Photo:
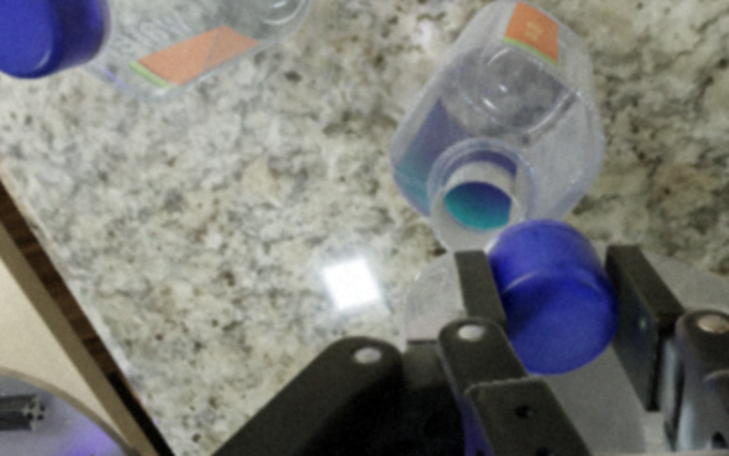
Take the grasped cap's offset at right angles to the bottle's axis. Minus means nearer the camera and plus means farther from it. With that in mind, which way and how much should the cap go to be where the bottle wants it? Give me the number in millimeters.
-6 mm
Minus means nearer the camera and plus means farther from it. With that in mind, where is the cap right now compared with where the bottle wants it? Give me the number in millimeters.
+6 mm
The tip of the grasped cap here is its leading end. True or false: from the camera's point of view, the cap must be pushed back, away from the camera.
False
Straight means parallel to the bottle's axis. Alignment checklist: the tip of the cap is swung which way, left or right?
left
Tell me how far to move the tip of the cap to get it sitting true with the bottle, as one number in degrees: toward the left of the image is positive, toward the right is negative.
-12°
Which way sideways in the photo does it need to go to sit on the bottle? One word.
left
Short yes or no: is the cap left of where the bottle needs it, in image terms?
No
